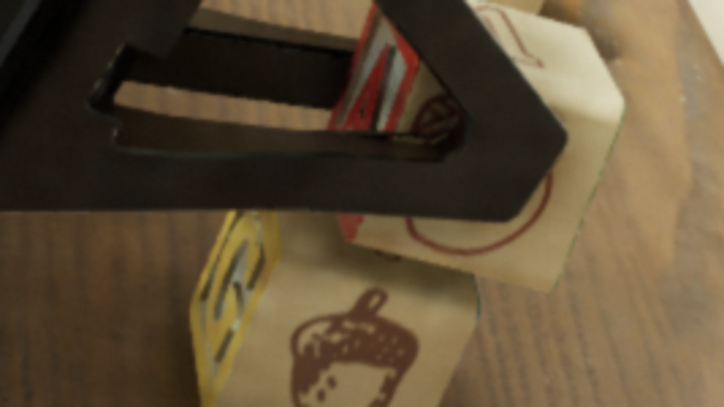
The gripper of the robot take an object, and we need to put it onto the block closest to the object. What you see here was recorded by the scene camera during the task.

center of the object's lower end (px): (431, 228)
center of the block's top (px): (370, 223)
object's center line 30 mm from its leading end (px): (505, 36)
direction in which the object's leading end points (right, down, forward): [-0.36, 0.85, 0.37]
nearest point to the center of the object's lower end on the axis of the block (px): (381, 200)
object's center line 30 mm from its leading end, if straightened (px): (513, 50)
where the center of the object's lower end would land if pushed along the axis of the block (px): (421, 251)
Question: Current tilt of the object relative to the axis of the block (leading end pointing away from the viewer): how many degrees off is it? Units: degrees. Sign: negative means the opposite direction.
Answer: -6.8
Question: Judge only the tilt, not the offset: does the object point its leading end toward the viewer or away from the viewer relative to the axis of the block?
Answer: toward
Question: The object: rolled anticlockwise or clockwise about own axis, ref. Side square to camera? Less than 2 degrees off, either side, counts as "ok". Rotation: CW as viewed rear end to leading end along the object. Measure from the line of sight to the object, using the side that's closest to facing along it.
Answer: anticlockwise
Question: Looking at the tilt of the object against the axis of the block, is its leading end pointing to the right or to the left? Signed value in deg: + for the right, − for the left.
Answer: 3.4
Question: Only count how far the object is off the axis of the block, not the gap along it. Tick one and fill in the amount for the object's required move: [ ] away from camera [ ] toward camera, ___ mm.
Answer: Away from camera, 1.2 mm
